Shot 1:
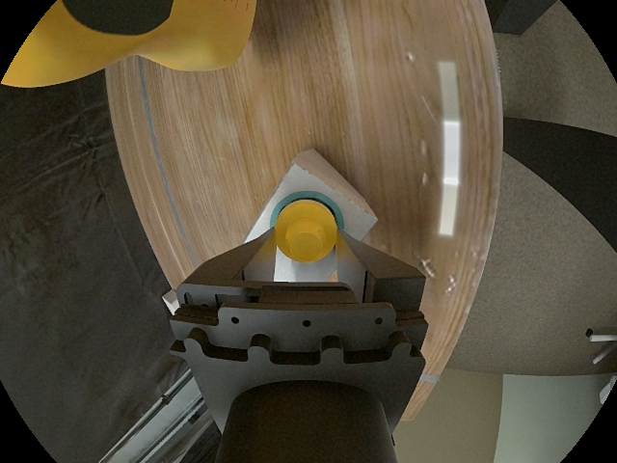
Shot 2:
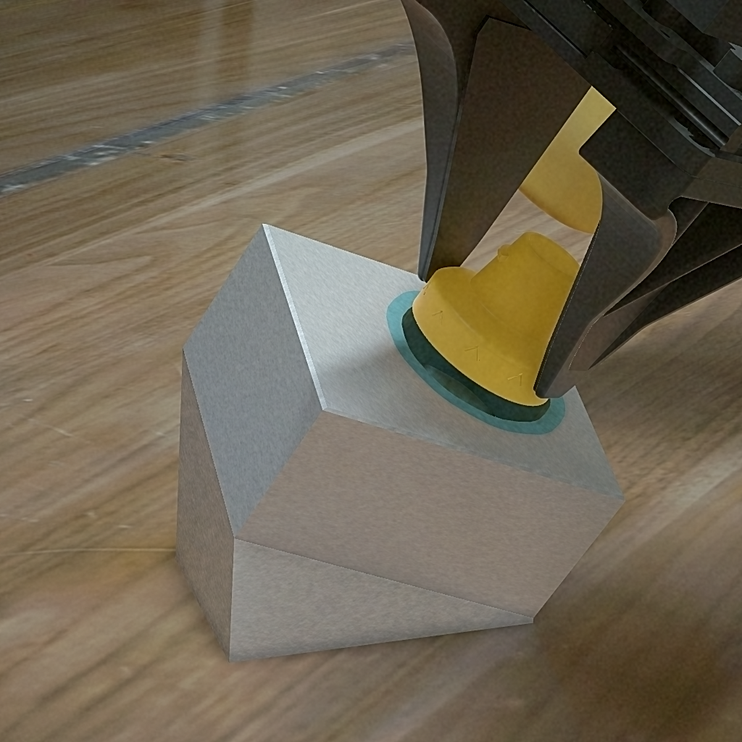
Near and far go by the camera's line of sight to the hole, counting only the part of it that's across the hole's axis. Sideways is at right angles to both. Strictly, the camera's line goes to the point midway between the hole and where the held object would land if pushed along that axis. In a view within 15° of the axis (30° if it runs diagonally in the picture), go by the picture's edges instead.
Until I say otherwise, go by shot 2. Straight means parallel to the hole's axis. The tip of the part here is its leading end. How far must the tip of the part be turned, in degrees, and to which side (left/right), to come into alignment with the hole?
1.8 degrees, right

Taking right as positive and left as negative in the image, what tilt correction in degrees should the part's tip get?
1.8°

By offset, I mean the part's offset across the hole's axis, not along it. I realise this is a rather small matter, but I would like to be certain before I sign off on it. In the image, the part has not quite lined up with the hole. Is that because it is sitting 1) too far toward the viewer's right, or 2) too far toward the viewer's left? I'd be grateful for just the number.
2

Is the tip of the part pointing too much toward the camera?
Yes

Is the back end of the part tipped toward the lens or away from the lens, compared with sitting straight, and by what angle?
Away from the lens, 6.3°

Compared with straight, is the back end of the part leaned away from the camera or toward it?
Away from the camera
